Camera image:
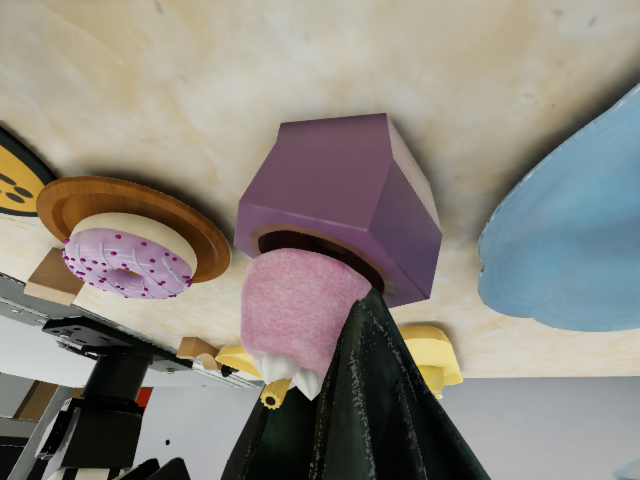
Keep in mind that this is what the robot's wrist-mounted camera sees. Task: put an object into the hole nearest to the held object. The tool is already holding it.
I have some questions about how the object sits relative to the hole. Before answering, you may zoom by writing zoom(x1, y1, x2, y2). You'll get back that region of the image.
zoom(150, 150, 460, 460)
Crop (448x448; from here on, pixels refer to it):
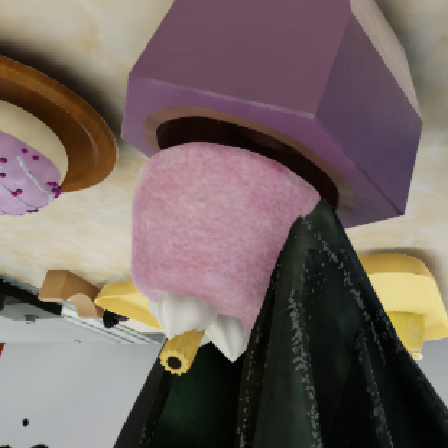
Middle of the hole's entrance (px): [244, 172]
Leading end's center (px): [234, 194]
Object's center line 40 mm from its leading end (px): [192, 341]
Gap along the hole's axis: 8.7 mm
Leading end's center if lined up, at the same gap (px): [234, 197]
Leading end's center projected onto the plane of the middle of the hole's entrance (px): [245, 169]
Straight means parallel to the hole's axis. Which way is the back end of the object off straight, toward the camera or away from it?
Toward the camera, by 9°.
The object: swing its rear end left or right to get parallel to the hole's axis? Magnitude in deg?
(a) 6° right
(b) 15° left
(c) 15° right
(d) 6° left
d
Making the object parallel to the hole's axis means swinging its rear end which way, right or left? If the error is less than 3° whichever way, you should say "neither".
Left
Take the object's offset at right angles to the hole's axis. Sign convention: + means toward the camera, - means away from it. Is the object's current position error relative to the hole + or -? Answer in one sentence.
The error is +.
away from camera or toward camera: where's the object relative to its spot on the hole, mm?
toward camera, 3.2 mm
